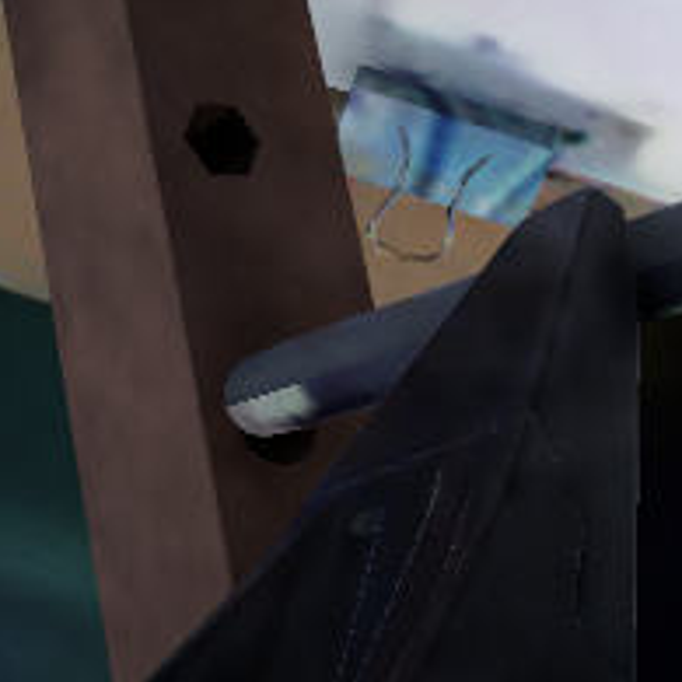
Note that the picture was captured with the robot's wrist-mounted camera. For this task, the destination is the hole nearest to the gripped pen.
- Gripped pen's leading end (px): (254, 398)
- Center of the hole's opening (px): (277, 419)
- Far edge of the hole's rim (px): (311, 401)
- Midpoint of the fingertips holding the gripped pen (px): (635, 242)
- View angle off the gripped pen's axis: 31.1°
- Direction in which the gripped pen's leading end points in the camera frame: [-0.63, 0.24, 0.74]

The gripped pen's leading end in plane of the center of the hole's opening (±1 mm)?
Yes
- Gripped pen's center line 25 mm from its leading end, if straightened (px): (376, 331)
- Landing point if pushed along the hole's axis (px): (251, 399)

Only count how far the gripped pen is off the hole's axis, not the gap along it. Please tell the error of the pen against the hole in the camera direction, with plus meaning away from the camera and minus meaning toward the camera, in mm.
-2.0 mm

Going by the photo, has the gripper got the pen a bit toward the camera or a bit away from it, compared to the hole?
A bit toward the camera, 2.0 mm.

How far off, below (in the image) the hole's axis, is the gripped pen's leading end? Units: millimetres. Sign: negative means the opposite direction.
-3.6

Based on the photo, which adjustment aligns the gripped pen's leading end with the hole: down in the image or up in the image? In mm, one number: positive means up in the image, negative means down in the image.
-3.6

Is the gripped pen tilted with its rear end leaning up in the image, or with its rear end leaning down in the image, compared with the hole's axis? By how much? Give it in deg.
5.5° down

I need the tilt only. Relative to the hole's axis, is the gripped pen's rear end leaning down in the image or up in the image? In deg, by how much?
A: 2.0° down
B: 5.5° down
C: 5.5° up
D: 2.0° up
B

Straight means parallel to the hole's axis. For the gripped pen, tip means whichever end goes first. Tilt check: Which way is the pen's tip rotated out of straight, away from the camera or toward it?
The tip is rotated 6.0° away from the camera.

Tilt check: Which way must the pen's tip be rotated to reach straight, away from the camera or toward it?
The tip must be rotated 6.0° toward the camera.
